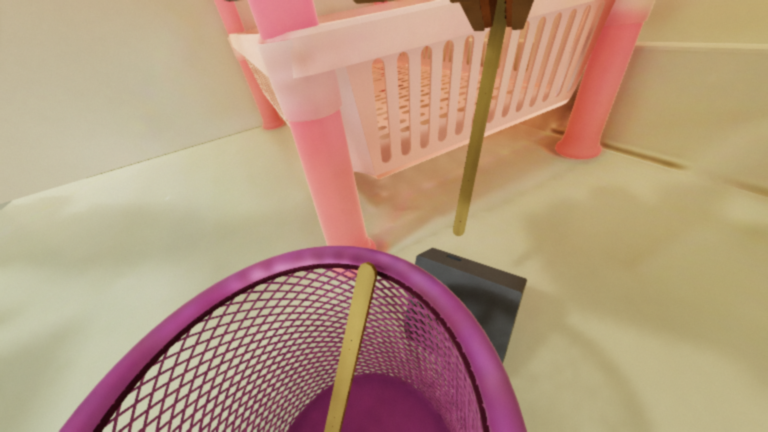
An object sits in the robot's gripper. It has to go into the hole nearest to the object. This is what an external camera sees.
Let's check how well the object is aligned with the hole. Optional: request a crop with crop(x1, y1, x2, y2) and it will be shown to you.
crop(420, 180, 520, 280)
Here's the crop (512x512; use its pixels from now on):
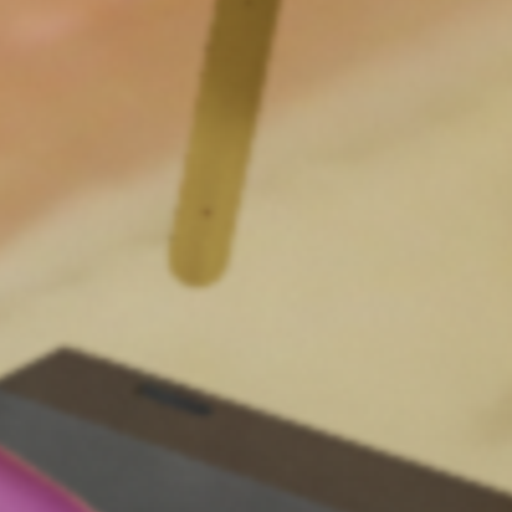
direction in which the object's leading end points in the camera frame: [-0.09, 0.94, 0.33]
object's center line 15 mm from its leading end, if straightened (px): (224, 139)
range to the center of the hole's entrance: 14.6 cm
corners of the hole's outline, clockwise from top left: (130, 391), (142, 383), (216, 408), (205, 417)
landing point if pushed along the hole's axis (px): (168, 397)
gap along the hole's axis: 12 mm
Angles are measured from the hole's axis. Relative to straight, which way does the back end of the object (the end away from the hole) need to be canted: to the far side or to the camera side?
Far side
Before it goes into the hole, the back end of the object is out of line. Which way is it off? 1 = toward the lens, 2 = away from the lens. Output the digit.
1
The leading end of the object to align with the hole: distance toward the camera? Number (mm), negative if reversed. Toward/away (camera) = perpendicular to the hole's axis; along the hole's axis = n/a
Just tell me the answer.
0
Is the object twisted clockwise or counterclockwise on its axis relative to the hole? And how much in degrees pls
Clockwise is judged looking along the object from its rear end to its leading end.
Hard to tell from this view: somewhere between 10° clockwise and 31° counterclockwise. I'd look again from closer, or from another side.
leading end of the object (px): (192, 284)
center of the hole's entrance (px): (173, 399)
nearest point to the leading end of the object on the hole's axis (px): (198, 286)
